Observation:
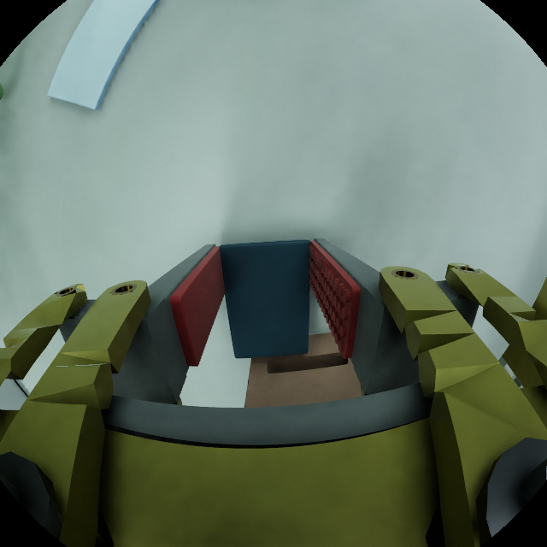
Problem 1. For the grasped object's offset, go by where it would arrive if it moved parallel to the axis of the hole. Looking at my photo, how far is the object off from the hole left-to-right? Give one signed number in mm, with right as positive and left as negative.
-18 mm

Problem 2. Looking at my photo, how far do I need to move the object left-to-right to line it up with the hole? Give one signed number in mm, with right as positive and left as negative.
+18 mm

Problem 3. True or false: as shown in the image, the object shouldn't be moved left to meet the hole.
True

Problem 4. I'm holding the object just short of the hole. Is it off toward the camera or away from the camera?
It's off away from the camera.

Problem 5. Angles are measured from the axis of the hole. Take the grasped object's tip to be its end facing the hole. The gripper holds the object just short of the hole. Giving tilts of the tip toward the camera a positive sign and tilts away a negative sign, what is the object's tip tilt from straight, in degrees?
+6°

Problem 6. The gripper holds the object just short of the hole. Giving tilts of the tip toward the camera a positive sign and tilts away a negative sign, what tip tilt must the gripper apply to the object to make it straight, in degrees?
-6°

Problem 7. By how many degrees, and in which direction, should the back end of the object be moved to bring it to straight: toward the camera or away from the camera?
6°, toward the camera

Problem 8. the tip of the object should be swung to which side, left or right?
right

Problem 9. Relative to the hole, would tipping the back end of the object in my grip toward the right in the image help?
No

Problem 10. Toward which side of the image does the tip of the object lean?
Left

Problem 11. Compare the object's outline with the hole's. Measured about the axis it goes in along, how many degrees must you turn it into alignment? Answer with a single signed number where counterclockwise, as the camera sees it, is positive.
-7 degrees

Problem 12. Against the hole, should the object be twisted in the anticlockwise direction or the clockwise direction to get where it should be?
clockwise
